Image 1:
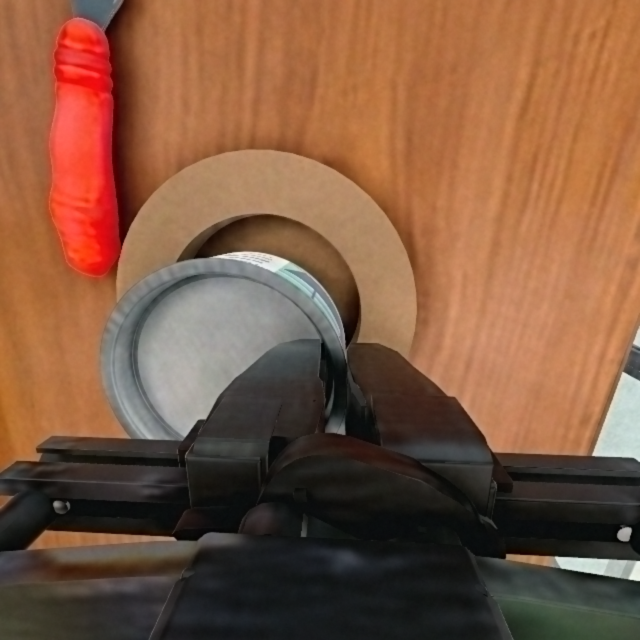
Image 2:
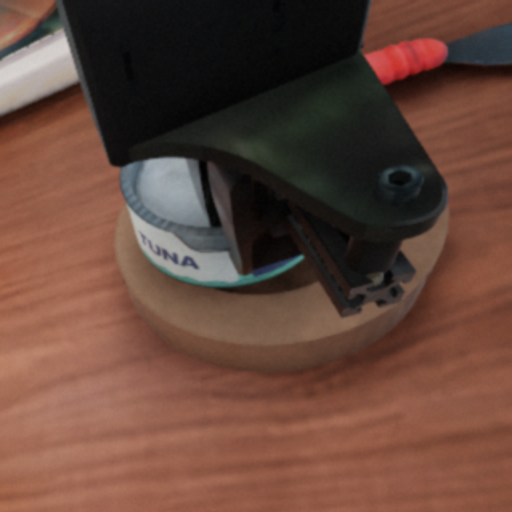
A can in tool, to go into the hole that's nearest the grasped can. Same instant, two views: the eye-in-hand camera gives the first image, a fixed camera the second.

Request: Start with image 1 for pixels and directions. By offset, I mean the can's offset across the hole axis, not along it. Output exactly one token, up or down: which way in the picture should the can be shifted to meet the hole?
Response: up

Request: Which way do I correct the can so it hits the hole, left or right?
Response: right
